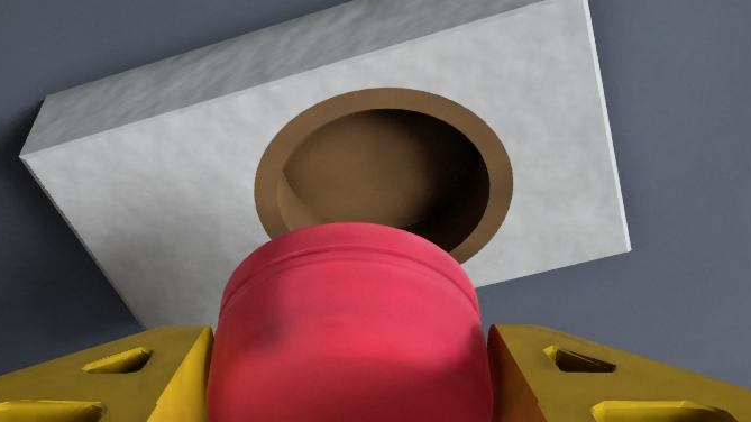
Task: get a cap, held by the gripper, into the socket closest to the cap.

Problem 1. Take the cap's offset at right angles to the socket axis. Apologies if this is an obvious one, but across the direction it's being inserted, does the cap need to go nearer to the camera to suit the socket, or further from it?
further
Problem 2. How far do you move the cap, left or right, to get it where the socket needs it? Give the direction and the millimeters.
5.4 mm right
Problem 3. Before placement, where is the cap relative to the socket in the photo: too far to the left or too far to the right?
It's too far to the left.
